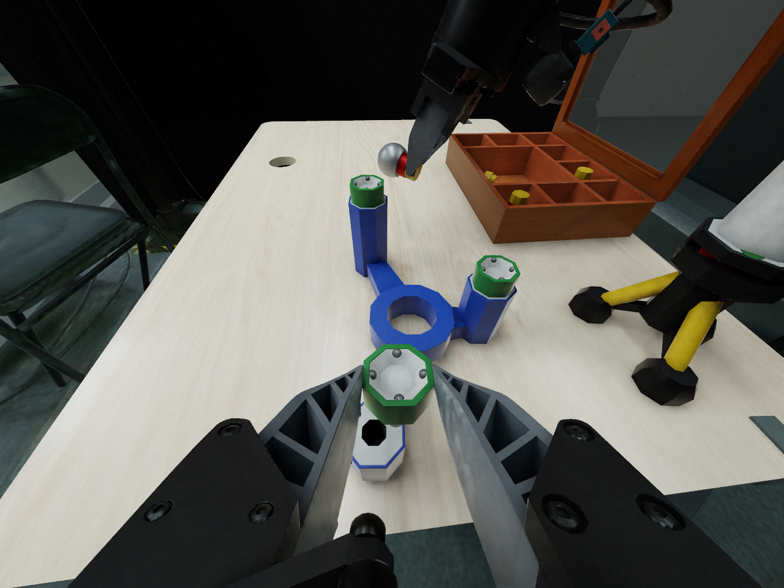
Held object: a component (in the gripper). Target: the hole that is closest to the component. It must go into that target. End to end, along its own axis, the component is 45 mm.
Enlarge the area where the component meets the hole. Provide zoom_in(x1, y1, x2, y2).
zoom_in(340, 370, 440, 470)
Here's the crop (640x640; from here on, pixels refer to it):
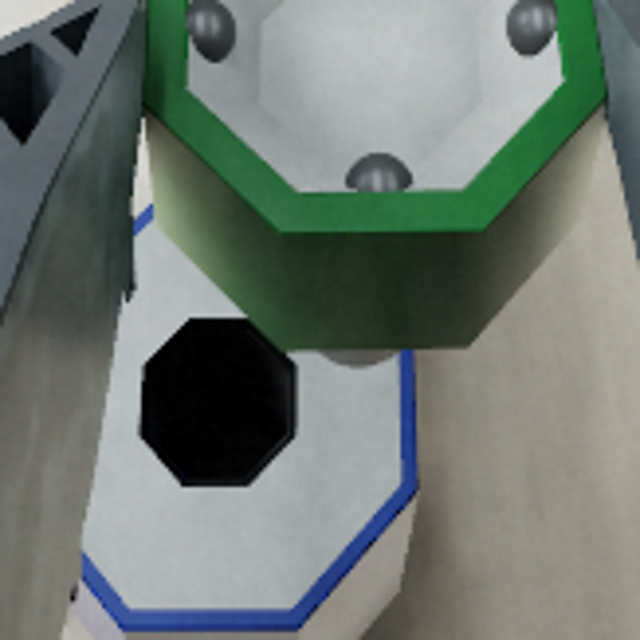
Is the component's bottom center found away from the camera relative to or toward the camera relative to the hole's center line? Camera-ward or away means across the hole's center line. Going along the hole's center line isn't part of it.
away
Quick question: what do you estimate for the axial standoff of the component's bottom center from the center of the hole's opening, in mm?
19 mm
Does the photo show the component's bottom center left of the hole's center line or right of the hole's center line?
right
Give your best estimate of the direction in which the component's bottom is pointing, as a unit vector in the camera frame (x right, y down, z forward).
[-0.01, 0.74, 0.67]
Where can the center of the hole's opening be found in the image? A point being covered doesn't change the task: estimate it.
(218, 400)
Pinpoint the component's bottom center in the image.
(357, 309)
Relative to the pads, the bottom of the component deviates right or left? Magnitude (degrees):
0°
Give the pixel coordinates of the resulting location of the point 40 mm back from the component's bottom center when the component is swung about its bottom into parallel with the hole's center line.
(373, 105)
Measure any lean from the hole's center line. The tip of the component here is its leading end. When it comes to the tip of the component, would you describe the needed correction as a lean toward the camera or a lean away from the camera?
Away
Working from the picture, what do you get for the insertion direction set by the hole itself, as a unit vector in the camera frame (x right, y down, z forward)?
[-0.02, 0.68, 0.73]
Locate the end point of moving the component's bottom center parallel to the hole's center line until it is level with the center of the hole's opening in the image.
(351, 382)
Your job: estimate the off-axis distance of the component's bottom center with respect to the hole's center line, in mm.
12 mm
